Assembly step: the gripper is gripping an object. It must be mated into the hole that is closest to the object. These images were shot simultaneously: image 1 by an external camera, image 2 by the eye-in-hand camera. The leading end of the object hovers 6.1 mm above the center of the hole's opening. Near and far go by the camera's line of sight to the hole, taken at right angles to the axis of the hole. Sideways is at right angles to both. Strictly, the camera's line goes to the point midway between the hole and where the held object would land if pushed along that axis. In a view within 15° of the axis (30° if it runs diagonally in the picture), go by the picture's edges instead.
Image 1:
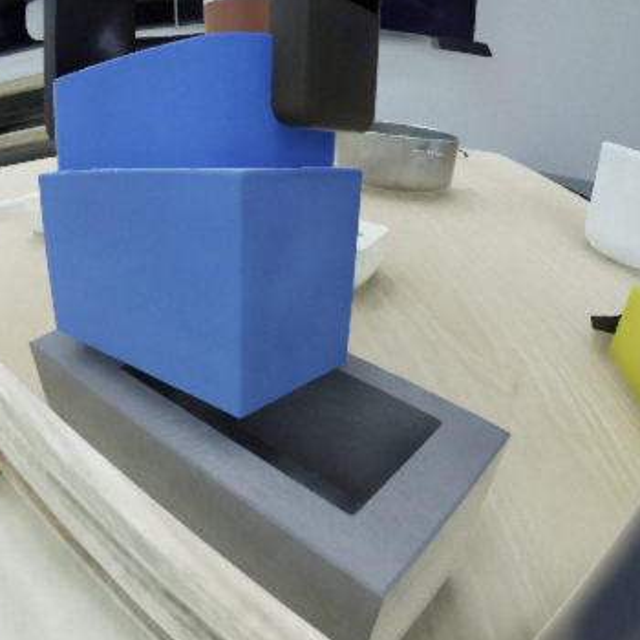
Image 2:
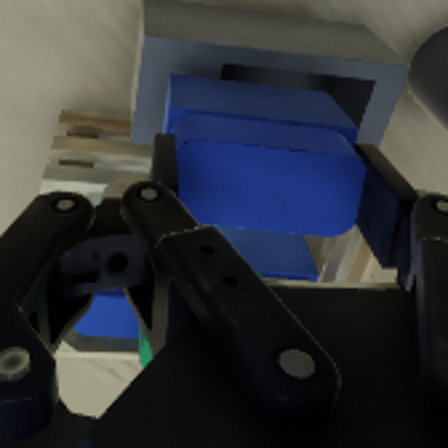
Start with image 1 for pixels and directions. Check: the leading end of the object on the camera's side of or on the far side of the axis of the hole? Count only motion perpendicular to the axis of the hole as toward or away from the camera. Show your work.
Image 1: leading end at (185, 340), hole at (270, 390)
Image 2: leading end at (243, 119), hole at (291, 107)
Let g be the gap along the axis, d the offset away from image 1's camera, and s the offset to the right in image 1
s ≈ -17.2 mm
In image 1 it looks 11.0 mm out along the axis: 0.8 g + 0.59 d + 0.06 s = 11.0
In image 2 it looks -4.5 mm out along the axis: 0.53 g - 0.84 d - 0.13 s = -4.5
Solving: g = 6.2 mm, d = 11.9 mm
Answer: Far side

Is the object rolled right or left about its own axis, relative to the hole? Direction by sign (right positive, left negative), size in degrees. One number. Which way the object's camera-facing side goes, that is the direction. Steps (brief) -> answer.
Across its leading end, its midline runs from (126, 363) to (235, 322)
Matched to the hole, that would run from (125, 363) to (236, 322)
So it's rolled about 1° right
Answer: +1

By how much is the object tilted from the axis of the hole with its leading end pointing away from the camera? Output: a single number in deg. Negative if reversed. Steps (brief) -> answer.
If it were straight, the object would be seen about 60° from end-on
It's seen about 68° from end-on
Its tail end leans 68 - 60 = 8° away from the camera, so its leading end points towards the camera
Answer: -8

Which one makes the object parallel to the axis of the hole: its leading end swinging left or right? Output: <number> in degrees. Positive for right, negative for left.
+2
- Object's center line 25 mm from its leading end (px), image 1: (180, 225)
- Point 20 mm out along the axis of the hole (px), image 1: (270, 303)
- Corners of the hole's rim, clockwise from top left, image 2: (223, 62), (376, 80), (352, 147), (208, 133)
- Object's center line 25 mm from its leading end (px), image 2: (251, 145)
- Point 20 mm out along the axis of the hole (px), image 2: (304, 131)
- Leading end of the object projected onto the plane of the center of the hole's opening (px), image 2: (240, 112)
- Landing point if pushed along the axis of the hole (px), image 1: (188, 364)
